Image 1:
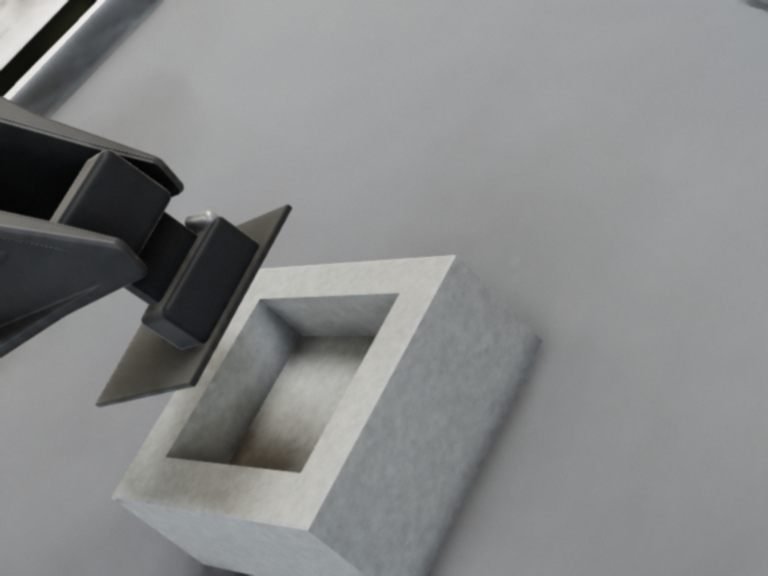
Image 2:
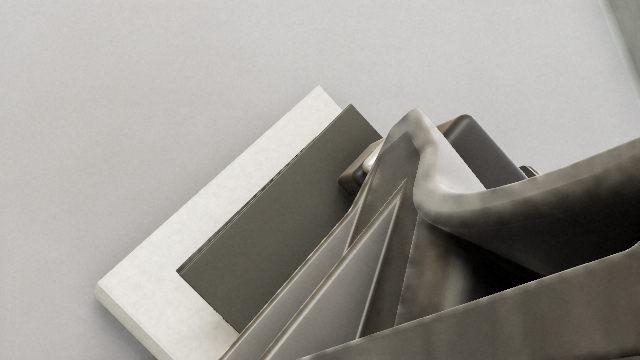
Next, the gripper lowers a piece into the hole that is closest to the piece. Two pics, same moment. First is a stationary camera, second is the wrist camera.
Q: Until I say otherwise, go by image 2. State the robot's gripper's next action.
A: Swing the piece's rear end 6 degrees toward the top of the picture and 8 degrees further from the camera, pivoting on its leading end. Move the piece 2 mm toward the top of the picture and 6 mm further from the camera. Then guide it straight in.
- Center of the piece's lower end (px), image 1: [192, 311]
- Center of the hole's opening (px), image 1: [278, 378]
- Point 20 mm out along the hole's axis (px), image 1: [232, 339]
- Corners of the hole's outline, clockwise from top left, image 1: [259, 299], [399, 293], [300, 473], [165, 457]
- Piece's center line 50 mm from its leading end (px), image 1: [51, 215]
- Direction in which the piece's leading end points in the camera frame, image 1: [0.75, 0.55, 0.37]
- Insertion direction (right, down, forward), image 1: [0.64, 0.60, 0.49]
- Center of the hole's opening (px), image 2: [313, 260]
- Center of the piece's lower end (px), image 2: [340, 256]
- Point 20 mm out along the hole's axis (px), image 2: [336, 251]
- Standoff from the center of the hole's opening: 33 mm
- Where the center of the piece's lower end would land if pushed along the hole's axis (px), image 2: [300, 270]
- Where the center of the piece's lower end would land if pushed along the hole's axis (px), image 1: [268, 375]
